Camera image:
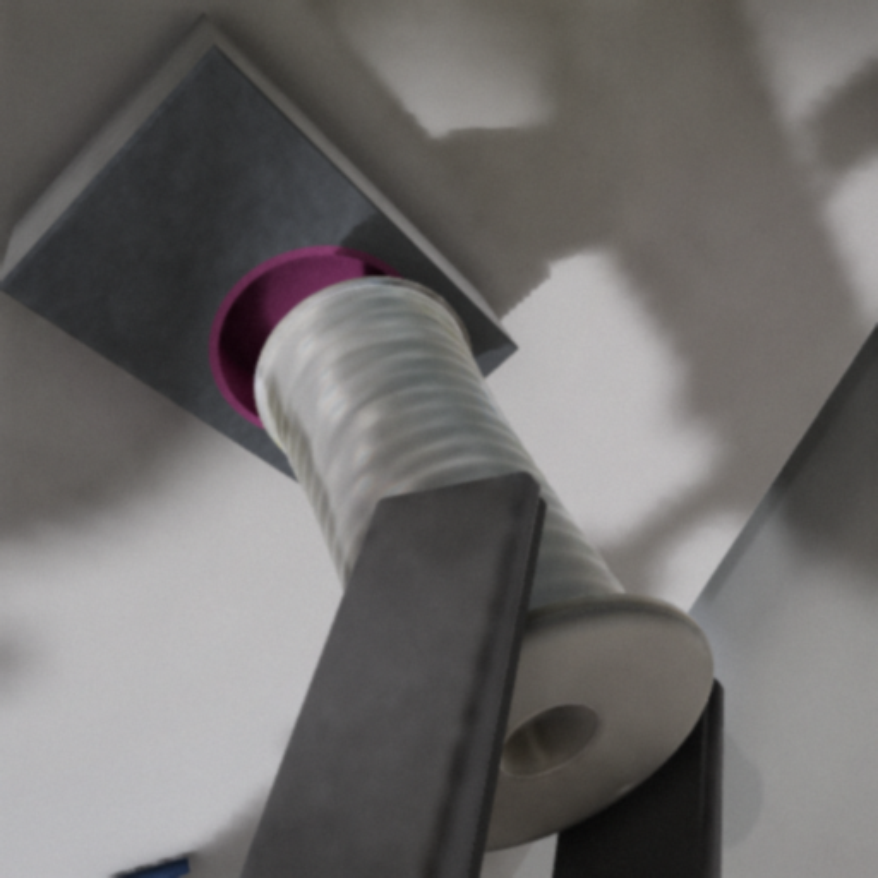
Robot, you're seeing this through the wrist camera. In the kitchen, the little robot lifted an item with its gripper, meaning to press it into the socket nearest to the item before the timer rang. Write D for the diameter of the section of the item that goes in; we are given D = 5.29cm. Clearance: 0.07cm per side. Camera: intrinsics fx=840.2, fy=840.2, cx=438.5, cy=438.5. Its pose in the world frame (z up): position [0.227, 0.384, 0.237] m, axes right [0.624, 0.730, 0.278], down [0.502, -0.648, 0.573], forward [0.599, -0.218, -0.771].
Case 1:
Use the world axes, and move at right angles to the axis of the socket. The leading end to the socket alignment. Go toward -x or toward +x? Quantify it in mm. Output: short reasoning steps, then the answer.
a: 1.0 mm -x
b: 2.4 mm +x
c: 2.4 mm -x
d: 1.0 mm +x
Move to the right ≈ -8.0 mm, along [0.45, 0.89, 0.00]
Move away from the viewer ≈ 6.7 mm, along [0.89, -0.45, 0.00]
x: -8.0 × 0.45 + 6.7 × 0.89 = 2.4 mm
Final answer: b
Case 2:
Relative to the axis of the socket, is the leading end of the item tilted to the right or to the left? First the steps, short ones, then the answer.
Leading end at [366, 379]
50 mm back along its center line: [431, 508]
If it were straight, that would be at [421, 513]
The difference has a component of 11.9 px to the right
At about 5.18 px/mm, that's 11.9 / 5.18 = 2.3 mm
Its tail end leans asin(2.3 / 50) = 3° that way, so its leading end points to the left
Final answer: Left
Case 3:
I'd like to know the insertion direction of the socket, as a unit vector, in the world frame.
[0.00, 0.00, -1.00]
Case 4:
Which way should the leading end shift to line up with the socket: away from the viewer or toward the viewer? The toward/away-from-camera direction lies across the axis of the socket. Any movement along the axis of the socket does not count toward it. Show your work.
Leading end at [366, 379], socket at [321, 348]
Gap along the axis ≈ 31.4 mm
Pushed straight in, it lands at [341, 318]
Its miss has a component of 21.8 px toward the viewer
Scale that way ≈ 3.25 px/mm
Offset = 21.8 / 3.25 = 6.7 mm
Final answer: Away
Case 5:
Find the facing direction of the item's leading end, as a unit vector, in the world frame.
[-0.02, -0.04, -1.00]
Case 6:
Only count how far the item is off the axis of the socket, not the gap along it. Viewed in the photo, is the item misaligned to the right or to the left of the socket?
Right
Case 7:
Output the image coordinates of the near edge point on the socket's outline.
[287, 261]
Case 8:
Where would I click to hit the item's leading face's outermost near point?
[332, 283]
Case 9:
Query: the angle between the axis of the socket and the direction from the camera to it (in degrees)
31
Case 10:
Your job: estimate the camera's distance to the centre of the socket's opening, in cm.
23.2 cm
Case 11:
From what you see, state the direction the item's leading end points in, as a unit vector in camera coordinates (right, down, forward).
[-0.32, -0.55, 0.77]
